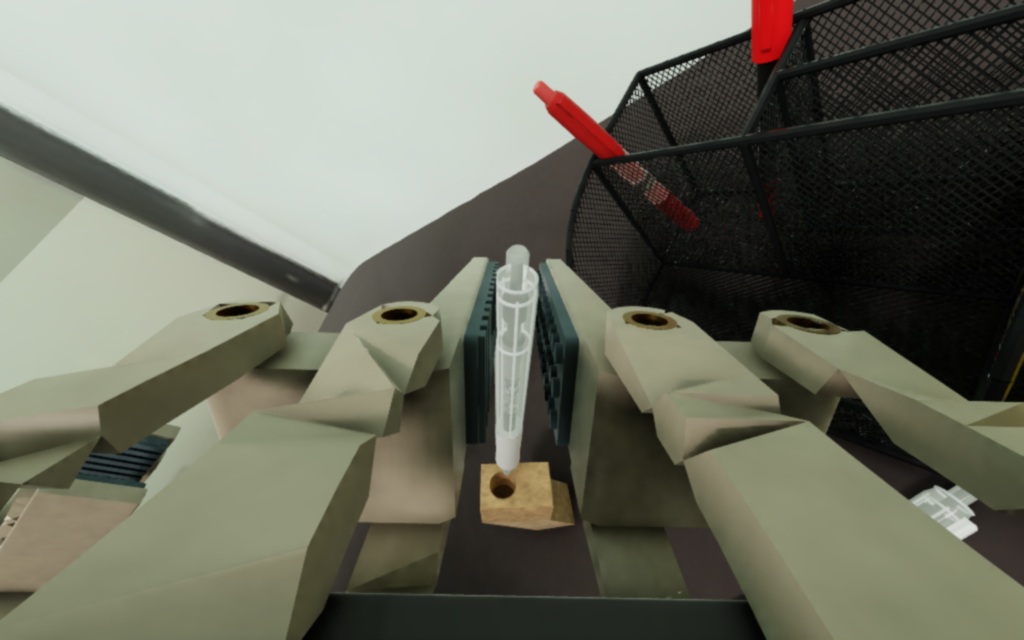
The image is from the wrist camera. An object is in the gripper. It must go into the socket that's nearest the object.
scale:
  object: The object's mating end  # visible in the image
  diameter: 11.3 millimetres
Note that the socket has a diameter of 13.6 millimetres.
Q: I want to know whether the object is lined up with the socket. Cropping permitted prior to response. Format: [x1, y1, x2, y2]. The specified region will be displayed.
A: [450, 420, 560, 530]
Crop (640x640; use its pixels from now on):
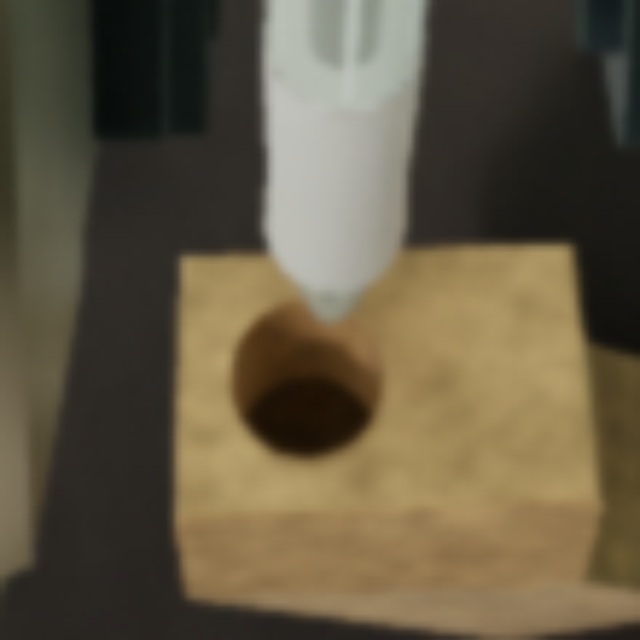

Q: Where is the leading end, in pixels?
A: [331, 298]

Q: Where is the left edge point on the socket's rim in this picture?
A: [230, 378]

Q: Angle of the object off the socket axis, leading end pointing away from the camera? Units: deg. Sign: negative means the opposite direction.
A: 4

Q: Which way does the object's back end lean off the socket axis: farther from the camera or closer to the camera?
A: closer

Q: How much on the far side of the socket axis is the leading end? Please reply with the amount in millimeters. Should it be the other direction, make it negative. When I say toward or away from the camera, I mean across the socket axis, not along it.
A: 6.5

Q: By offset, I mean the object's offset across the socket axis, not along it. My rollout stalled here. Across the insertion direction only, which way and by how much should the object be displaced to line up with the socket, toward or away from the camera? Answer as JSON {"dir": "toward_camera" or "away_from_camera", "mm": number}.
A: {"dir": "toward_camera", "mm": 6.5}

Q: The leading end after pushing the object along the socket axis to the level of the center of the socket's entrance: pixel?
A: [331, 303]

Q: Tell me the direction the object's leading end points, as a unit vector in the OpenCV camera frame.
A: [-0.03, 0.66, 0.75]

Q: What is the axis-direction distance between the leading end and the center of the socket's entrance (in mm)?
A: 1.0 mm

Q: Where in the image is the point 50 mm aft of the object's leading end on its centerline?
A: [342, 63]

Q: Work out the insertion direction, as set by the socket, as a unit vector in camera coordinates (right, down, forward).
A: [-0.01, 0.71, 0.70]

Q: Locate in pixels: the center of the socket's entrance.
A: [307, 376]

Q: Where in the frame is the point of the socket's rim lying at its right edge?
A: [384, 375]

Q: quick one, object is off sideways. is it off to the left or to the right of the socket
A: to the right

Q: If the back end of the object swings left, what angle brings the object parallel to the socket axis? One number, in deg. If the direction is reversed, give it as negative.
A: 1

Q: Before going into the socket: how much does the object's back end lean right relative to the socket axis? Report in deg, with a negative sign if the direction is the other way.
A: 1

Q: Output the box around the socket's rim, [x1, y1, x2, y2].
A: [230, 300, 383, 457]
